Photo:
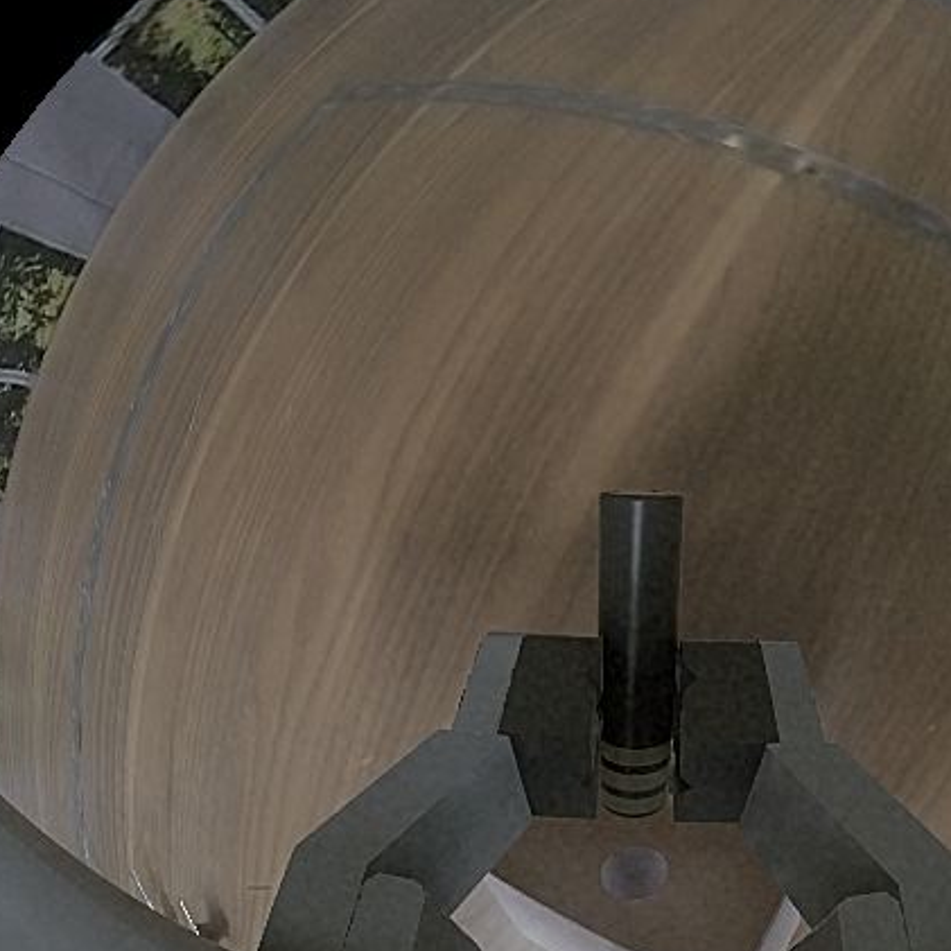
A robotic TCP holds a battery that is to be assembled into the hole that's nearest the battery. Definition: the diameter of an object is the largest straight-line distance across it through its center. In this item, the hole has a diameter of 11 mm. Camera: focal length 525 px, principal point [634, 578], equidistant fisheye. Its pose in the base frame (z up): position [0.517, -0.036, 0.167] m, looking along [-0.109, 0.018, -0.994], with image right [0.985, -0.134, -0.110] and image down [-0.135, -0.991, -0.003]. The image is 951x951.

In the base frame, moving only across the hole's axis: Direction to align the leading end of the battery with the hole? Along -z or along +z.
+z
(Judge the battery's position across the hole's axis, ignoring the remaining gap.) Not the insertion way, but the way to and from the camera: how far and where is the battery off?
1.7 mm too far from the camera
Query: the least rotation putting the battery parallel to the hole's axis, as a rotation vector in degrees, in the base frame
[12, -5, 10]
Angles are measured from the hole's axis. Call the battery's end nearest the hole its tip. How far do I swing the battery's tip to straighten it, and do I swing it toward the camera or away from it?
9°, away from the camera
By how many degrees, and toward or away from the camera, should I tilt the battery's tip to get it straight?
9 degrees, away from the camera.
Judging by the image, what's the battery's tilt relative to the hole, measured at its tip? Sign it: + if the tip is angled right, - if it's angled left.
-13°
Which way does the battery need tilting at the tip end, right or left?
Right
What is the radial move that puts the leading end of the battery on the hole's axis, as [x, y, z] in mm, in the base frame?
[-2.4, -1.1, 2.2]
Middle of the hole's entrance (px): [633, 872]
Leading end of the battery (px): [632, 803]
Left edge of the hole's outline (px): [601, 880]
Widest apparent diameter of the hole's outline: 67 px
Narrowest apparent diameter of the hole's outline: 53 px
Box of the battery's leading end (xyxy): [597, 783, 667, 825]
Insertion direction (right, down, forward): [0.17, 0.89, 0.42]
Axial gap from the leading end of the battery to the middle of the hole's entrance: 15.4 mm
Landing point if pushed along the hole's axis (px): [648, 859]
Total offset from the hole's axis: 3.4 mm
